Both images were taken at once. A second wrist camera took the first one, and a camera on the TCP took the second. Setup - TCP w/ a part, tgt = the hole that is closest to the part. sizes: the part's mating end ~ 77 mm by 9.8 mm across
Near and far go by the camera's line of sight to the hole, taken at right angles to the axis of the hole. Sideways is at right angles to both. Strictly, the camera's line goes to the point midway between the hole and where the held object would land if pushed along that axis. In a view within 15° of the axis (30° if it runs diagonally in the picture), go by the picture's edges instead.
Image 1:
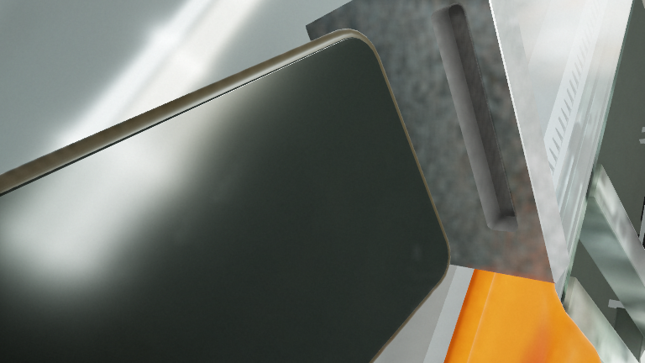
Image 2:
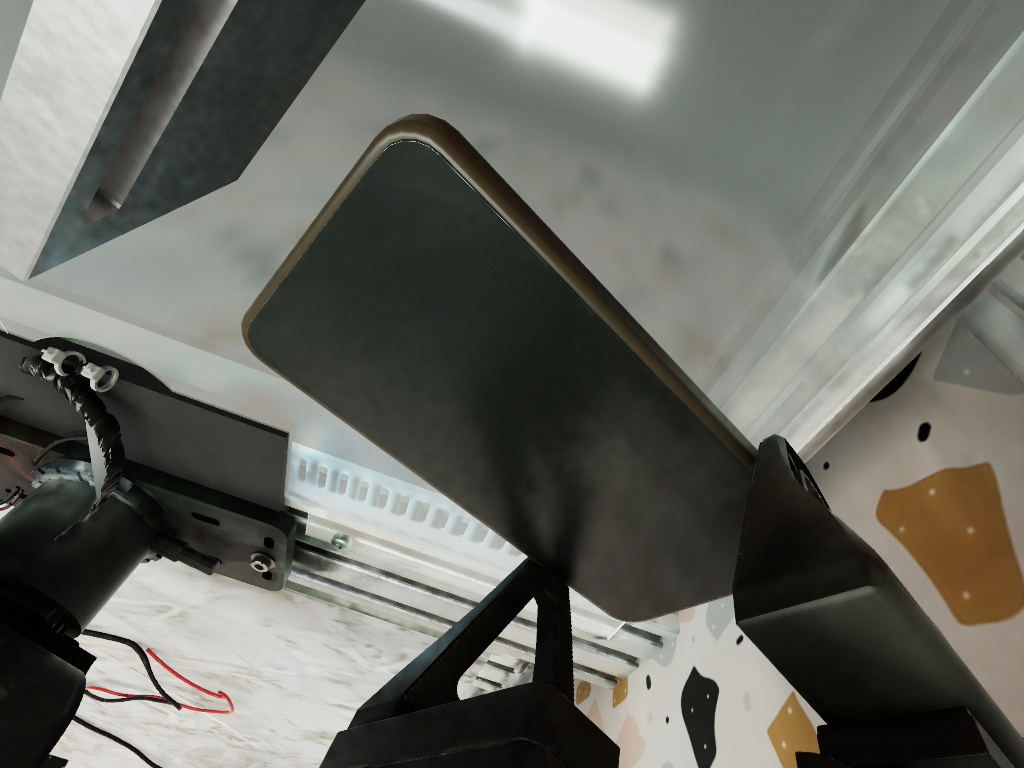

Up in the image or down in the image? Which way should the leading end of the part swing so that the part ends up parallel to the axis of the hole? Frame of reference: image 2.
Up
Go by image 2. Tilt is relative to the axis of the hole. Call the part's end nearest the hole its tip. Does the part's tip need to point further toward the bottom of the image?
No
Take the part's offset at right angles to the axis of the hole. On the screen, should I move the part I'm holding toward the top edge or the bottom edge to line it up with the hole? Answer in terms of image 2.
top
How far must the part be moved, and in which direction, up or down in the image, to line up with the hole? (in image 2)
2 mm up
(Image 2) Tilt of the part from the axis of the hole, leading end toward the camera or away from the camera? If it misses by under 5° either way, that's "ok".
ok
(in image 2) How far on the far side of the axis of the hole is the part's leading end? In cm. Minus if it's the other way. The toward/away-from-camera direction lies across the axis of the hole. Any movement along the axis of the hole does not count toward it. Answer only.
0.6
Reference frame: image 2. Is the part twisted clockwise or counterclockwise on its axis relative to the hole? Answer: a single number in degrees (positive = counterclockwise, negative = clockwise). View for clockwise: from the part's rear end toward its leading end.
1
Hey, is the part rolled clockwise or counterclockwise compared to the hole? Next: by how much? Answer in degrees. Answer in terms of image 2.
Counterclockwise, 1°
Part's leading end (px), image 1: (406, 154)
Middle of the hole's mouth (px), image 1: (476, 128)
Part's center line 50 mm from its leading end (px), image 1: (274, 257)
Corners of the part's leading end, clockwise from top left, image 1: (352, 47), (376, 36), (455, 252), (430, 248)
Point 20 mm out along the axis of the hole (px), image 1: (444, 152)
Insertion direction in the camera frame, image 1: [0.70, -0.44, 0.56]
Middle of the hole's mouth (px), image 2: (171, 86)
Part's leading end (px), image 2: (307, 230)
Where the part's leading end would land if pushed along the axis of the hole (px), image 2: (173, 102)
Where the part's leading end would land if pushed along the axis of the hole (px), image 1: (463, 116)
